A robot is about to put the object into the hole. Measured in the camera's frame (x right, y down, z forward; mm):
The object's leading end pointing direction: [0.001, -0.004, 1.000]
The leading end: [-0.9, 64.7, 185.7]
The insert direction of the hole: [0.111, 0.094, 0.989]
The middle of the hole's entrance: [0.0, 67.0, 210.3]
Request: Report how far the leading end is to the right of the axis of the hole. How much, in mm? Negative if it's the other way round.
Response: 1.9
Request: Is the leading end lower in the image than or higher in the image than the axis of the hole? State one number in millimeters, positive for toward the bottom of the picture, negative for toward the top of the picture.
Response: 0.1
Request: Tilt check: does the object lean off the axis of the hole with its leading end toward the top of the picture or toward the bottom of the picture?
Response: Up
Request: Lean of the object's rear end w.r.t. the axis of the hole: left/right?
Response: Right
